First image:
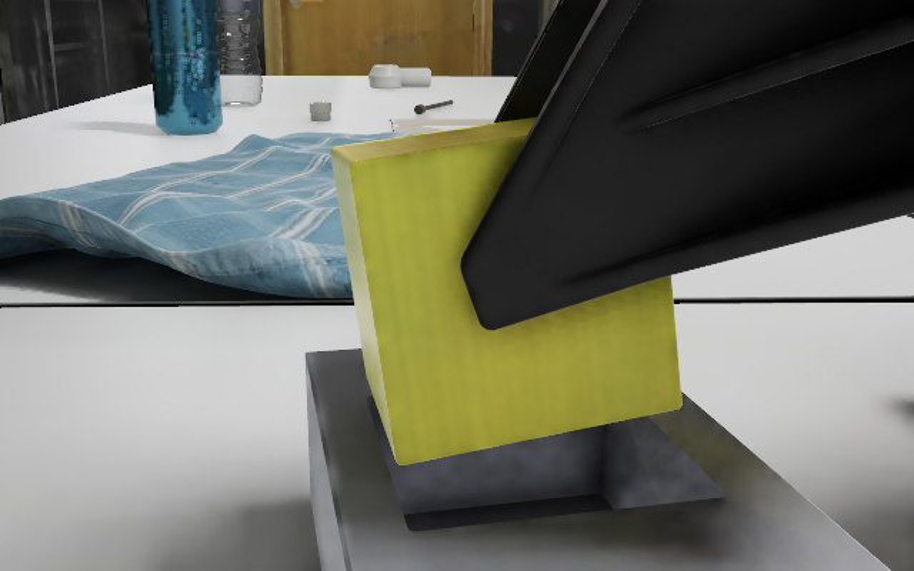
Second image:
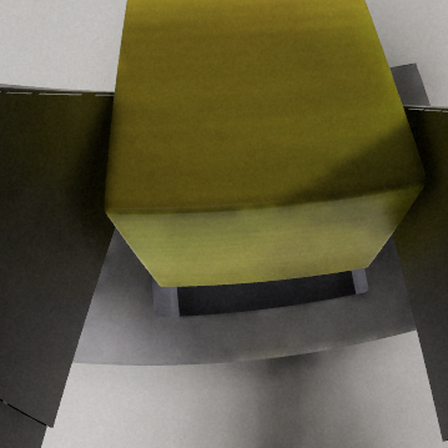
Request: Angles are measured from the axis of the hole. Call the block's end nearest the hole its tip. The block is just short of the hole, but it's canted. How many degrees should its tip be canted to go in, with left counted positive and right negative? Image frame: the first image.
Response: +8.3°
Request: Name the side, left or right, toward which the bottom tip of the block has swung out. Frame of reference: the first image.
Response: right
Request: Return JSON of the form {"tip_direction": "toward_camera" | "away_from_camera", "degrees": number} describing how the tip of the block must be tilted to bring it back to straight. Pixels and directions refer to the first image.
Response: {"tip_direction": "away_from_camera", "degrees": 3.1}
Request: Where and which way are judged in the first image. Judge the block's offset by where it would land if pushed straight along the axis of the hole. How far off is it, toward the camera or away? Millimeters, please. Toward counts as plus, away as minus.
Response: -2 mm
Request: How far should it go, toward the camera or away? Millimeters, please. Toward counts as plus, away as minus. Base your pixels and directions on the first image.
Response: +2 mm
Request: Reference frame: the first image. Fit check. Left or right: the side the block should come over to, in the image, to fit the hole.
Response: Right
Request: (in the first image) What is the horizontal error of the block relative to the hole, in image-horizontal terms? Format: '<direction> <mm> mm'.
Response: left 4 mm
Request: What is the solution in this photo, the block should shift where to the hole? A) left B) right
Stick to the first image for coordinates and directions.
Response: B
